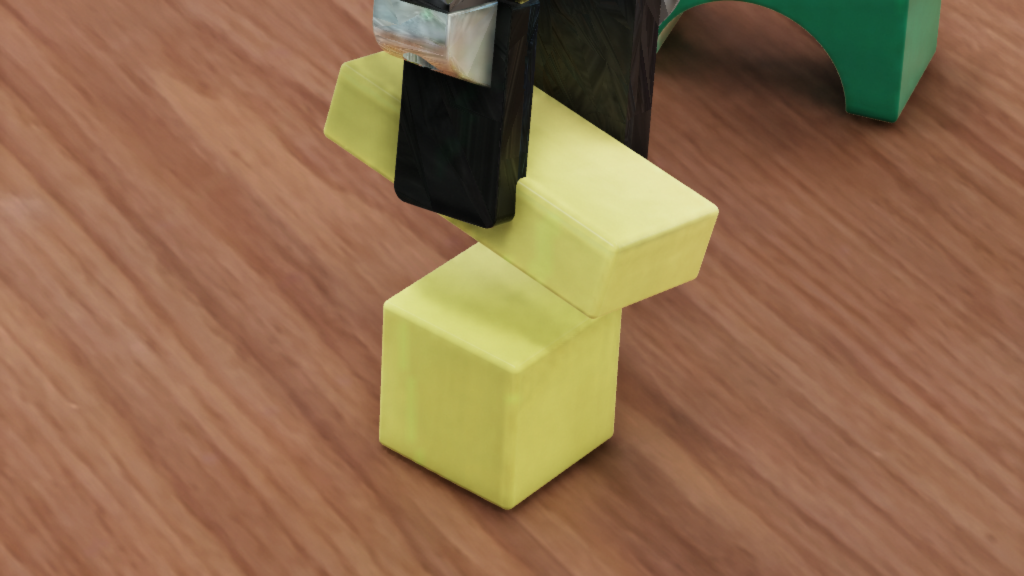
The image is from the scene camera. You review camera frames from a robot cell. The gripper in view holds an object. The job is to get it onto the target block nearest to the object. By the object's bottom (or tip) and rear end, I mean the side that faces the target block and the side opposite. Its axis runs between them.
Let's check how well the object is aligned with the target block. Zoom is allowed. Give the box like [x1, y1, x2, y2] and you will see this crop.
[170, 0, 730, 560]
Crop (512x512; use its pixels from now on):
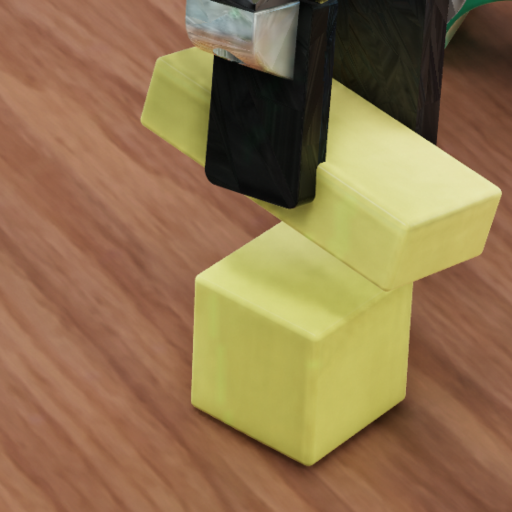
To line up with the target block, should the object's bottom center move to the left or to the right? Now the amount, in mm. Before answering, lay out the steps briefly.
Bottom at (308, 190), target block at (304, 272)
Gap along the axis ≈ 17.9 mm
Pushed straight on, it lands at (305, 271)
Its miss has a component of 0.1 px to the right
Scale that way ≈ 5.5 px/mm
Offset = 0.1 / 5.5 = 0.0 mm
Final answer: 0.0 mm
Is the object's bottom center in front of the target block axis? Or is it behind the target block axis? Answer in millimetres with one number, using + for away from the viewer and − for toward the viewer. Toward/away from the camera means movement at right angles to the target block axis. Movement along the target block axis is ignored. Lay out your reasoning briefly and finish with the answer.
Bottom at (308, 190), target block at (304, 272)
Gap along the axis ≈ 17.9 mm
Pushed straight on, it lands at (305, 271)
Its miss has a component of 0.7 px away from the viewer
Scale that way ≈ 3.19 px/mm
Offset = 0.7 / 3.19 = 0.2 mm
Final answer: 0.2
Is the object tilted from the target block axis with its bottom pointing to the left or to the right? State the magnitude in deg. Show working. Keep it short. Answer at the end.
Bottom at (308, 190)
10 mm back along its center line: (324, 143)
If it were straight, that would be at (311, 143)
The difference has a component of 13.2 px to the right
At about 5.63 px/mm, that's 13.2 / 5.63 = 2.3 mm
Its rear end leans asin(2.3 / 10) = 13° that way, so its bottom points to the left
Final answer: left, 13 deg
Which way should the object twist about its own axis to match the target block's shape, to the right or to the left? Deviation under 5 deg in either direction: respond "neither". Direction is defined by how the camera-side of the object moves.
neither
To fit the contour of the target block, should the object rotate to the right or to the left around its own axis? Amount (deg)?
right, 1 deg
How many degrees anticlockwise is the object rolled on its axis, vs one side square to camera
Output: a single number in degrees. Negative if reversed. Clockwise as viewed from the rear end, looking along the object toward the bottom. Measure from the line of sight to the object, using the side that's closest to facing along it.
-31
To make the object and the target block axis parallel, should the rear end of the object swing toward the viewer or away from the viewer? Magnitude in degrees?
toward, 5 deg
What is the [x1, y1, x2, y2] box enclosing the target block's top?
[191, 207, 417, 340]
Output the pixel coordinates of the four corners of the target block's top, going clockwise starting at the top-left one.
(191, 273), (294, 207), (417, 270), (315, 340)
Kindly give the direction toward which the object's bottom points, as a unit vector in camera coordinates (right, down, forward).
[-0.28, 0.83, 0.49]
